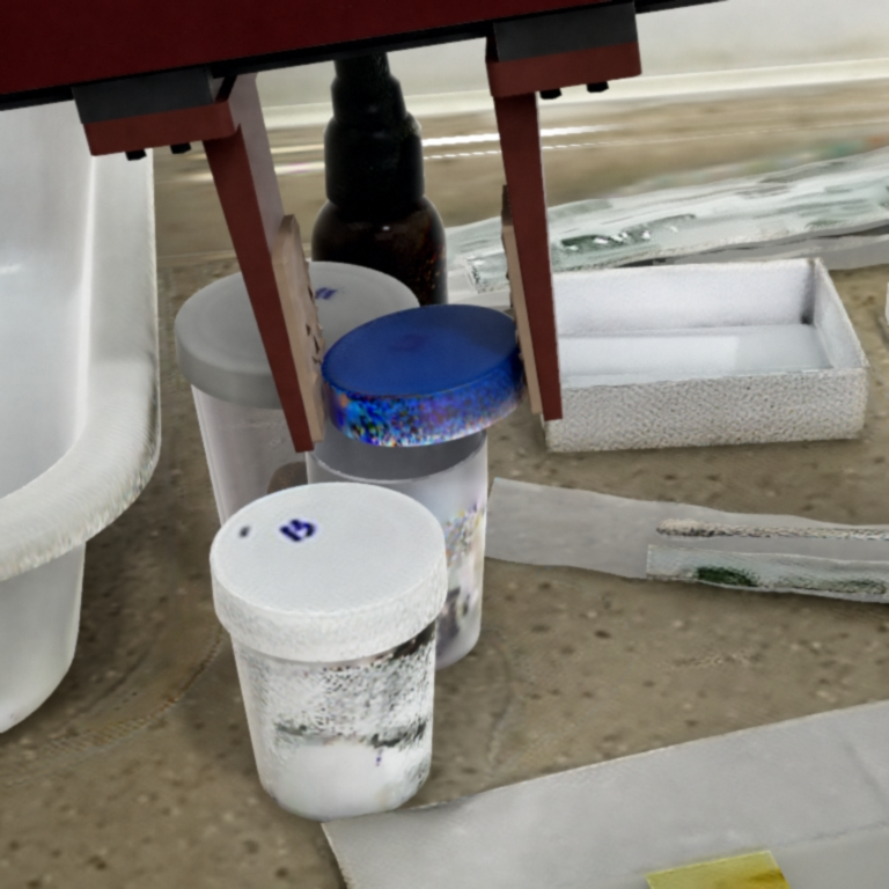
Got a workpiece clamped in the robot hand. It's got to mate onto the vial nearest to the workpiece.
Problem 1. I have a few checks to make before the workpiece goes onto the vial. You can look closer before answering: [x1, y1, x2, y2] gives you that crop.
[200, 220, 690, 710]
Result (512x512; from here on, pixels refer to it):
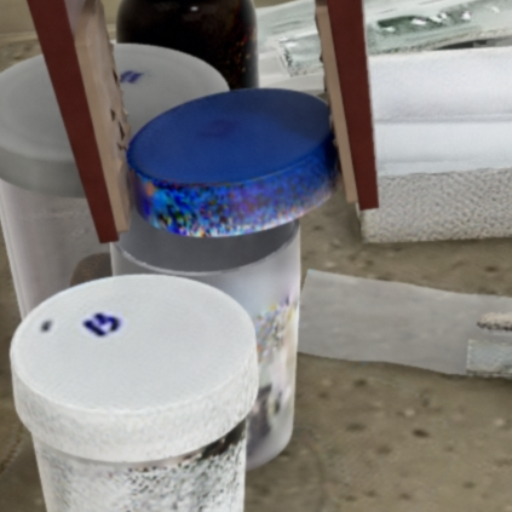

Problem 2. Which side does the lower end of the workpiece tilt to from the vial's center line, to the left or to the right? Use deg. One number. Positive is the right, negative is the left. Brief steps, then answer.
Lower end at [240, 184]
10 mm back along its center line: [231, 136]
If it were straight, that would be at [238, 137]
The difference has a component of 6.9 px to the left
At about 5.39 px/mm, that's 6.9 / 5.39 = 1.3 mm
Its top leans asin(1.3 / 10) = 7° that way, so its lower end points to the right
=> 7

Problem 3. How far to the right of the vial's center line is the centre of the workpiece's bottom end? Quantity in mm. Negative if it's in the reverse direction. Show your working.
Lower end at [240, 184], vial at [204, 223]
Gap along the axis ≈ 10.2 mm
Pushed straight on, it lands at [242, 230]
Its miss has a component of 38.2 px to the right
Scale that way ≈ 5.23 px/mm
Offset = 38.2 / 5.23 = 7.3 mm
=> 7.3

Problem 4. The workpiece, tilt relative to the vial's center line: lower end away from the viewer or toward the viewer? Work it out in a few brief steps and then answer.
Lower end at [240, 184]
10 mm back along its center line: [231, 136]
If it were straight, that would be at [238, 137]
The difference has a component of 1.2 px away from the viewer
At about 2.56 px/mm, that's 1.2 / 2.56 = 0.5 mm
Its top leans asin(0.5 / 10) = 3° that way, so its lower end points toward the viewer
=> toward

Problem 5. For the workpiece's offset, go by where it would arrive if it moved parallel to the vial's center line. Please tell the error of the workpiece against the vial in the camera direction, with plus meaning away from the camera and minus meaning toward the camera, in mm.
-3.4 mm
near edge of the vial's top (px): [205, 274]
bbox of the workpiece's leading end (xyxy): [134, 134, 346, 238]
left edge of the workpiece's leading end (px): [134, 201]
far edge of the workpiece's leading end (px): [237, 137]
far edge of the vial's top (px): [202, 176]
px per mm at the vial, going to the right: 5.2
